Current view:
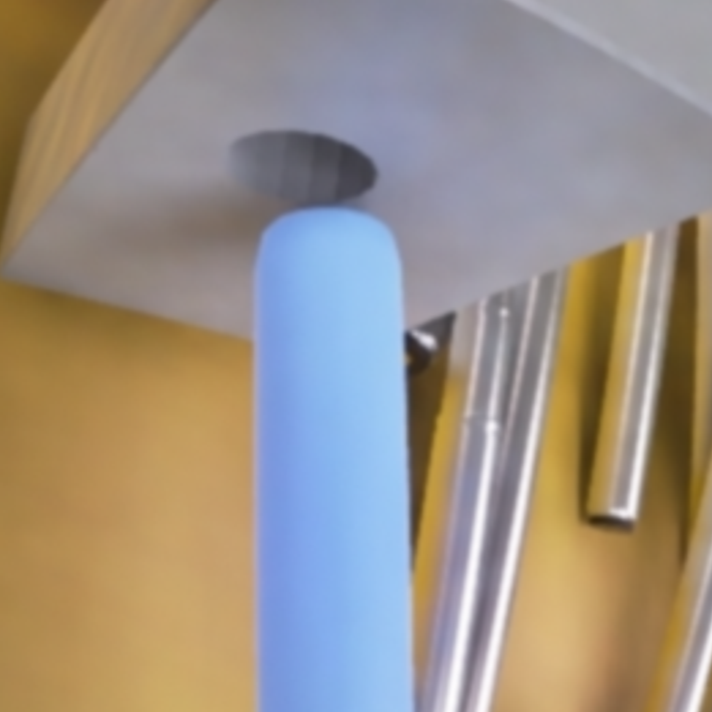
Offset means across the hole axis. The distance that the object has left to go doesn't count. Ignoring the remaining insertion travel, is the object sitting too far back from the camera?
Yes.
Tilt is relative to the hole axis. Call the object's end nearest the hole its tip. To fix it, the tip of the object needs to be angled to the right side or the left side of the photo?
It needs to be angled to the right side.
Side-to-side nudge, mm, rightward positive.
-3 mm
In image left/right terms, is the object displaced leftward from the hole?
No
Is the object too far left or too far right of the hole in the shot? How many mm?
Right, 3 mm
